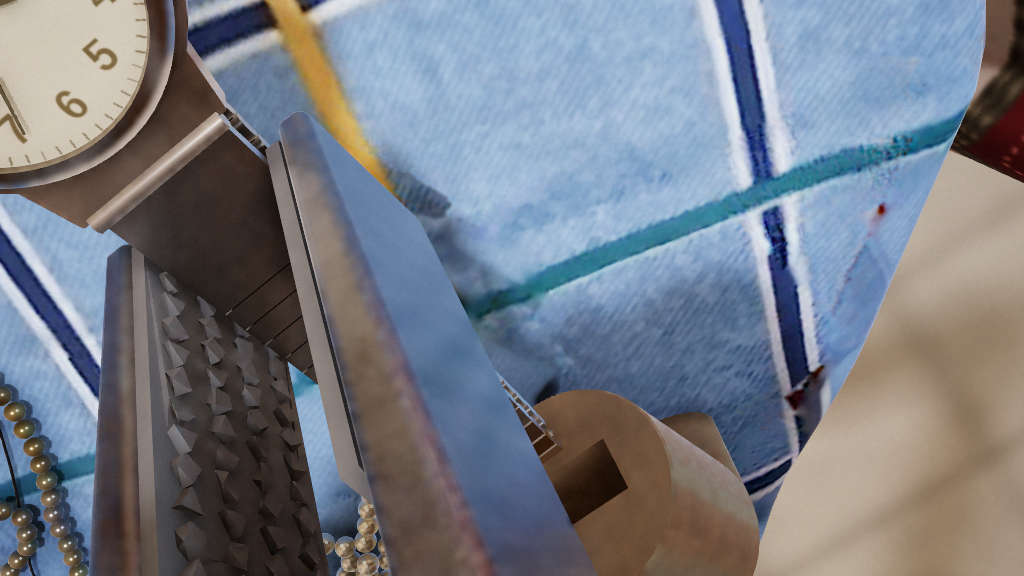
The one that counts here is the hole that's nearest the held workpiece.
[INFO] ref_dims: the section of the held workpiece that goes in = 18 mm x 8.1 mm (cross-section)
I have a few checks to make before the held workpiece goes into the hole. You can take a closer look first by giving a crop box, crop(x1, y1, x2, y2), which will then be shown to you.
crop(400, 256, 720, 576)
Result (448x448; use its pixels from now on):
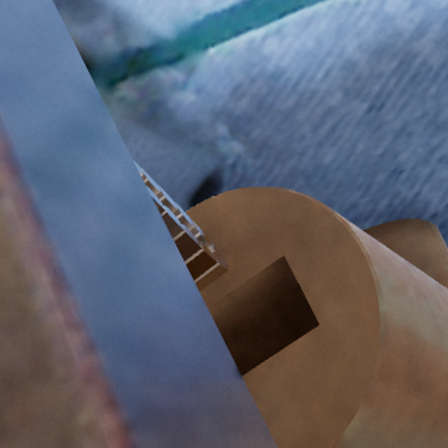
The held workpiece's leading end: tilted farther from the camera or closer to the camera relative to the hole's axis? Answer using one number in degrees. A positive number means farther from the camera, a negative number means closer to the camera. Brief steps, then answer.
Leading end at (168, 306)
10 mm back along its center line: (122, 265)
If it were straight, that would be at (123, 287)
The difference has a component of 11.0 px farther from the camera
At about 6.87 px/mm, that's 11.0 / 6.87 = 1.6 mm
Its rear end leans asin(1.6 / 10) = 9° that way, so its leading end points closer to the camera
So: -9
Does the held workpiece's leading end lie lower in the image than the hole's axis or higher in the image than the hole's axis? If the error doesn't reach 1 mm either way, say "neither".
neither
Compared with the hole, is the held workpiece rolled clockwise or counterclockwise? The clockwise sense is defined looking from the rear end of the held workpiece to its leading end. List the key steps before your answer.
Across its leading end, its midline runs from (110, 350) to (226, 262)
Matched to the hole, that would run from (108, 343) to (229, 268)
So it's rolled about 7° counterclockwise
So: counterclockwise
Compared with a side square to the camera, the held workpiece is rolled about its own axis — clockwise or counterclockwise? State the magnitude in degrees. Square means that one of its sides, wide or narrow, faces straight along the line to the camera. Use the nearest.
17 degrees clockwise
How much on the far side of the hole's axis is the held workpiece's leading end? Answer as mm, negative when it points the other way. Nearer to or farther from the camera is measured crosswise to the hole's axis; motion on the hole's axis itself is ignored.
-2.1
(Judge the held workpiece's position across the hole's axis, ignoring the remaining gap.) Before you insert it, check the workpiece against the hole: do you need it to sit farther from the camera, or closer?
Farther
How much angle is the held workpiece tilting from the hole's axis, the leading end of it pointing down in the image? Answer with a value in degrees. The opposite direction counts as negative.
13
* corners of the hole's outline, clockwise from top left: (165, 337), (284, 255), (319, 324), (194, 407)
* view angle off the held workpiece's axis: 45 degrees
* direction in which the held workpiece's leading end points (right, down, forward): [0.54, 0.61, 0.58]
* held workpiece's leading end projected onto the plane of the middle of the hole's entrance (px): (249, 341)
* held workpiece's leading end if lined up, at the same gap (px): (157, 295)
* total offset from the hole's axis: 2.3 mm
